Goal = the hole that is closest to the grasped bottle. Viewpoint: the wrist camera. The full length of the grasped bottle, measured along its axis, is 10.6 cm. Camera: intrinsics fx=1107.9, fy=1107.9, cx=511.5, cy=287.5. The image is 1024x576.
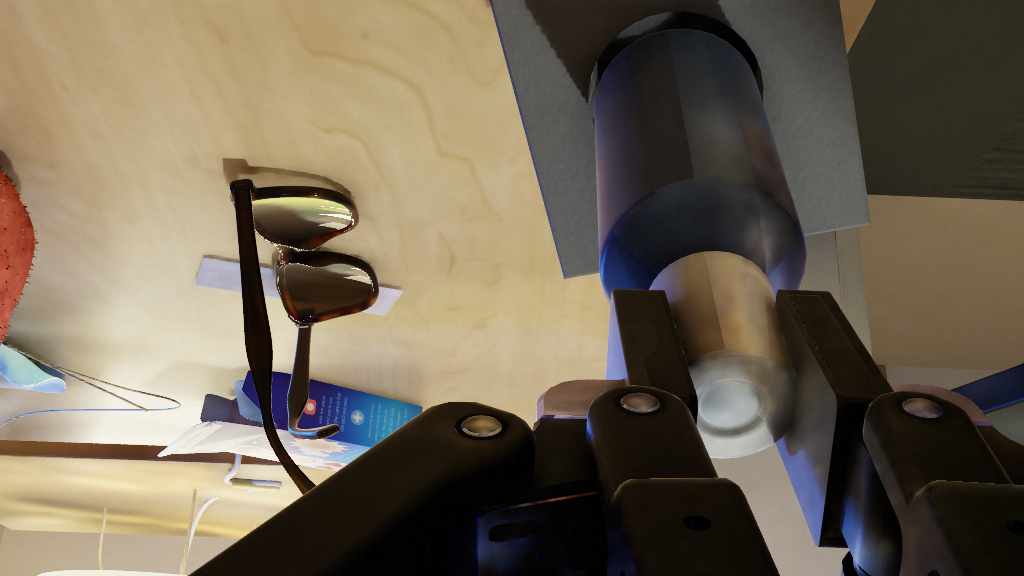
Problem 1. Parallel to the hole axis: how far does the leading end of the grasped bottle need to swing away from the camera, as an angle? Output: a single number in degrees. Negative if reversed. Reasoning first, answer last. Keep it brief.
Leading end at [674, 100]
50 mm back along its center line: [698, 214]
If it were straight, that would be at [670, 178]
The difference has a component of 36.6 px farther from the camera
At about 5.1 px/mm, that's 36.6 / 5.1 = 7.2 mm
Its tail end leans asin(7.2 / 50) = 8° that way, so its leading end points closer to the camera
So: 8
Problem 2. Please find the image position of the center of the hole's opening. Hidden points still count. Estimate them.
[674, 96]
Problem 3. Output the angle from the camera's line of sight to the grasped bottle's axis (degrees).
25°
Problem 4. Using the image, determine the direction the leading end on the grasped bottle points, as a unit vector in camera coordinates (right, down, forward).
[0.03, -0.56, 0.83]
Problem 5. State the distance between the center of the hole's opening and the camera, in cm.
25.6 cm
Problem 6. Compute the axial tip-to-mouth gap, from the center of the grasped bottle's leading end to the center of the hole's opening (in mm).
3.8 mm
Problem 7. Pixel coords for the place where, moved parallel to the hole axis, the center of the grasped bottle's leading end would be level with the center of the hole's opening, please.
[674, 95]
